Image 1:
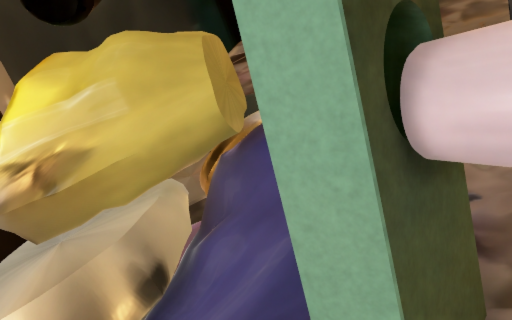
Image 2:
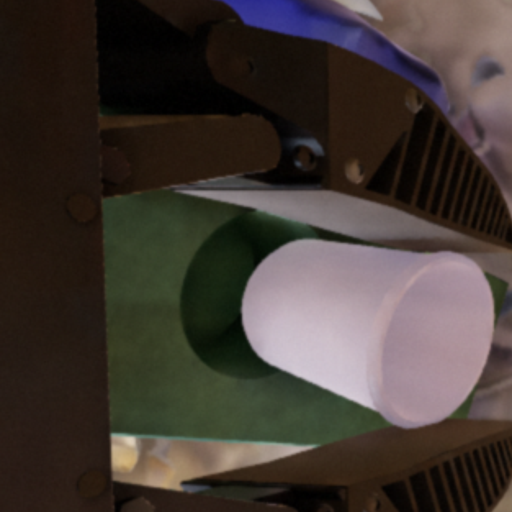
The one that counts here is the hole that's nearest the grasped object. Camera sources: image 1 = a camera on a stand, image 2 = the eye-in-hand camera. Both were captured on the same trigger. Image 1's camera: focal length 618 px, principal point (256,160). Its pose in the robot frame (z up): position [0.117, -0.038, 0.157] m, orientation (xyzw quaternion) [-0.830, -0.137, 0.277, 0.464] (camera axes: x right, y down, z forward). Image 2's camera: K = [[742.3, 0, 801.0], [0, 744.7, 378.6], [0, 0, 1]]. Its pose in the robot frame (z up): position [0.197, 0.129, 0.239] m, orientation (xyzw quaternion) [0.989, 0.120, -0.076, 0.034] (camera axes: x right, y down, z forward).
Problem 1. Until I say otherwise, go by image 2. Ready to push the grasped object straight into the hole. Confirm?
No. Shift the grasped object 8.0 mm closer to the camera. Then slide it straight in.
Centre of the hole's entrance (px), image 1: (414,73)
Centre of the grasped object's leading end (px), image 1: (421,101)
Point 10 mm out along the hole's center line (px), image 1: (452,68)
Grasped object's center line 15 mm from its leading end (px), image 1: (479,97)
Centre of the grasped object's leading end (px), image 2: (295,302)
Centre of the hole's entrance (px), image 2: (265,296)
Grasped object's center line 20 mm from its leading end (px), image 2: (372,323)
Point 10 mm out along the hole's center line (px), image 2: (304,306)
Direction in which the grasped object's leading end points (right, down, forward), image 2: [-0.96, -0.25, 0.14]
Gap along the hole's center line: 0.3 mm
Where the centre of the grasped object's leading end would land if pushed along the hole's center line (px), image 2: (294,302)
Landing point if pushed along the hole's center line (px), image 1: (419,102)
